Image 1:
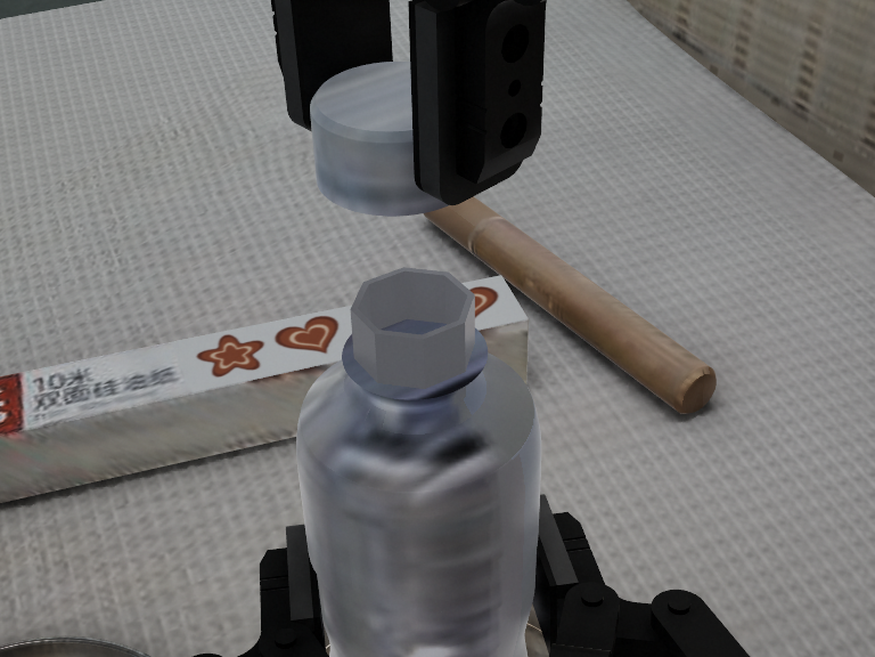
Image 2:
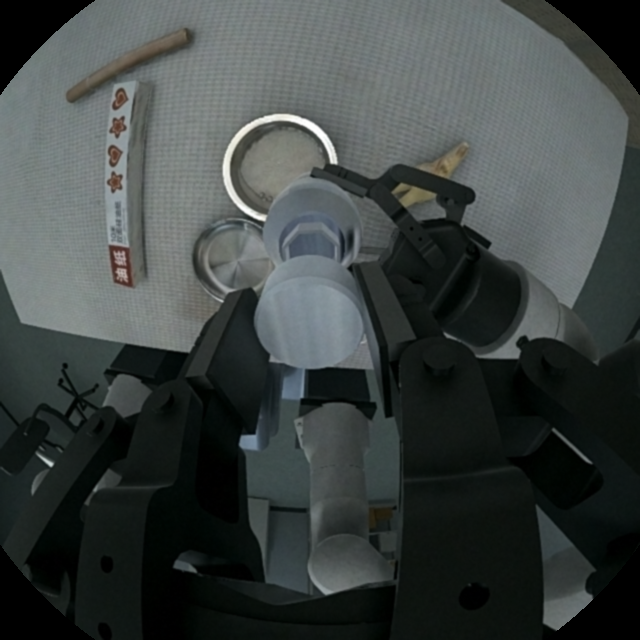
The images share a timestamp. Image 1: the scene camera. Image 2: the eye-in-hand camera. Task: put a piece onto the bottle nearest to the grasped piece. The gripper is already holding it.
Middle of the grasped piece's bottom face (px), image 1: (397, 173)
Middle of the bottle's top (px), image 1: (412, 301)
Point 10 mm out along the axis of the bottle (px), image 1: (411, 262)
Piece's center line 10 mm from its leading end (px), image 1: (395, 127)
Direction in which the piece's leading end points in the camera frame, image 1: [0.02, 0.81, 0.59]
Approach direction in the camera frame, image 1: [0.02, 0.80, 0.61]
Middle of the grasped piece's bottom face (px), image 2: (311, 300)
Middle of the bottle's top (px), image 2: (311, 257)
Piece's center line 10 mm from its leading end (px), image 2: (310, 317)
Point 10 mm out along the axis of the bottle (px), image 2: (311, 267)
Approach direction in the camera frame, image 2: [-0.02, -0.57, 0.82]
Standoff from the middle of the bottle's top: 31.3 mm
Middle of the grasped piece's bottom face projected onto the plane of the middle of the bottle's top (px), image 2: (311, 262)
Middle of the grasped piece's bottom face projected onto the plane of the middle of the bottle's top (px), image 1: (403, 305)

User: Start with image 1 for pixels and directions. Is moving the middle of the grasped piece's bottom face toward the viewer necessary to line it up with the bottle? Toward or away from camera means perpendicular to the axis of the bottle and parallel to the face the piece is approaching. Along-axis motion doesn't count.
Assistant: No

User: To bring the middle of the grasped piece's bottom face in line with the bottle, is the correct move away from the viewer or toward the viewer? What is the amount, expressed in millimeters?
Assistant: Away, 1.2 mm

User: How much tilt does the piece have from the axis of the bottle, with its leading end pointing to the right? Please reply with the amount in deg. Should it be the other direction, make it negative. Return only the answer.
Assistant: 0

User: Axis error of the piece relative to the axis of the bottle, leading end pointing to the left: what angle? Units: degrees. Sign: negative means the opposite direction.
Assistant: 0

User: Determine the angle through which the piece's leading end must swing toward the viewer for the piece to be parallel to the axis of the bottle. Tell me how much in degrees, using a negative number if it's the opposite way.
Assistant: -1

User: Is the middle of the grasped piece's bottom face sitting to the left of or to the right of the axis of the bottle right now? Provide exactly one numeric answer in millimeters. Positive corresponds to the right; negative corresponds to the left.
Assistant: -2.0

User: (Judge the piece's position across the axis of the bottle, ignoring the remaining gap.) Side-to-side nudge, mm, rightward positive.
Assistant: 2.0 mm
